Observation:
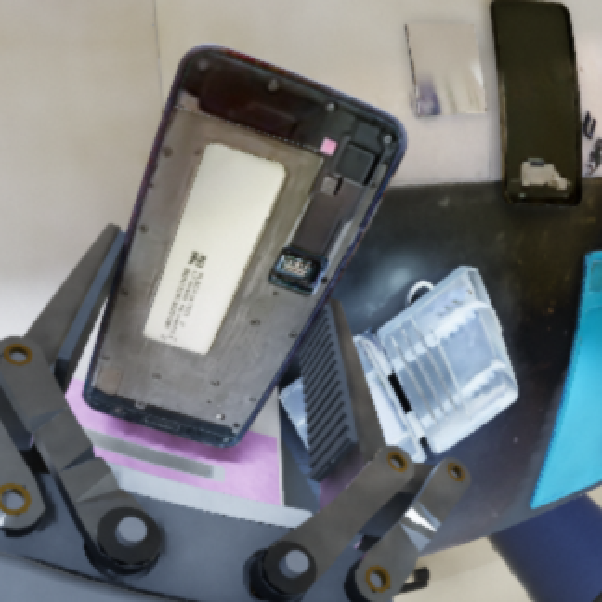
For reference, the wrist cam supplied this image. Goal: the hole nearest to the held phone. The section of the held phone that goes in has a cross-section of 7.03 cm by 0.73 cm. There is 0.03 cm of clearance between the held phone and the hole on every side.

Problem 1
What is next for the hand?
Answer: Shift the held phone 1 mm left and 2 mm farther from the camera. Then guide it straight in.
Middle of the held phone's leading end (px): [158, 425]
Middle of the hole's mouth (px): [142, 453]
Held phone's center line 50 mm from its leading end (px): [195, 344]
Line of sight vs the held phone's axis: 40.7 deg
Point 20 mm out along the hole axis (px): [154, 428]
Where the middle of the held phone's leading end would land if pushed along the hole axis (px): [143, 456]
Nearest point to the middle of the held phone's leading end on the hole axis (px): [157, 421]
